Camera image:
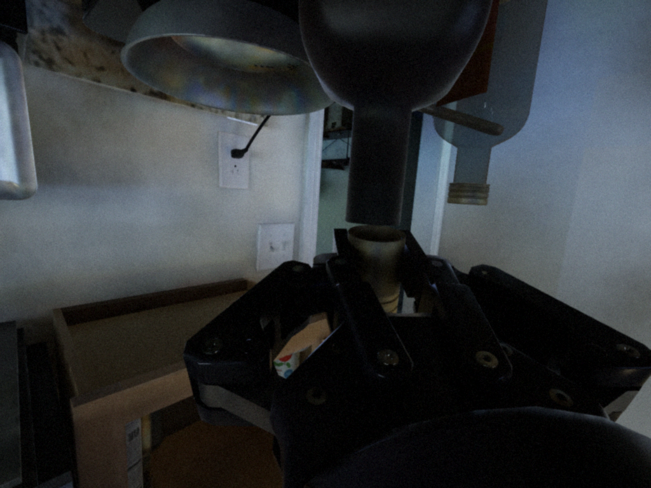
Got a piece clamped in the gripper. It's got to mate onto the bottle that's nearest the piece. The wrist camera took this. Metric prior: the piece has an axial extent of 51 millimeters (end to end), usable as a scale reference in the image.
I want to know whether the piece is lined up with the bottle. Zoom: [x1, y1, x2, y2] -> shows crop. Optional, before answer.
[280, 200, 420, 340]
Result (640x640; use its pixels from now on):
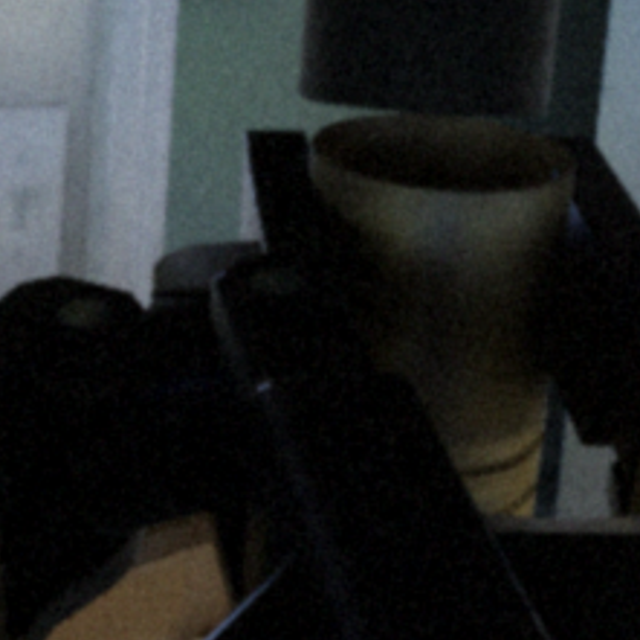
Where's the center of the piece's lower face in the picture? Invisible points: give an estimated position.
(441, 148)
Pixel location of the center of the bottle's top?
(421, 104)
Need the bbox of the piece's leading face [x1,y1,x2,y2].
[311, 112, 575, 191]
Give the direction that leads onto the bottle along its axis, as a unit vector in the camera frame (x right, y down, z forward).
[0.07, -0.99, -0.15]
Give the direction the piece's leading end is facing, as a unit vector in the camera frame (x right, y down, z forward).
[0.04, -0.94, -0.33]
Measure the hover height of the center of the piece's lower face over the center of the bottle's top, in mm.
4.7
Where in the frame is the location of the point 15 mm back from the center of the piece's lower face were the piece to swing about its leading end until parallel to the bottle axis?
(429, 277)
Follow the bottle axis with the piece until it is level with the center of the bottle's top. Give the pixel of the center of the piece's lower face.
(445, 107)
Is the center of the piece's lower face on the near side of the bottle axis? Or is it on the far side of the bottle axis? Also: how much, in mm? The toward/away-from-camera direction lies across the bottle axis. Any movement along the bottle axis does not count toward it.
Unclear from this view: probably between 10.0 mm to the near side and 9.0 mm to the far side. A closer look or another angle would help.
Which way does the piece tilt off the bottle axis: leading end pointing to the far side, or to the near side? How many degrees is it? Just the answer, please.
11 degrees to the near side
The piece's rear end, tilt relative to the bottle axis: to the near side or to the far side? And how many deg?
11 degrees to the far side
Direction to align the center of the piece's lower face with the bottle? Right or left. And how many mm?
2.8 mm left
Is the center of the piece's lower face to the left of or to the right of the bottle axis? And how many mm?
2.8 mm right
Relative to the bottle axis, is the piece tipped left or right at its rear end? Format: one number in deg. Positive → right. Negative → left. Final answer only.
0
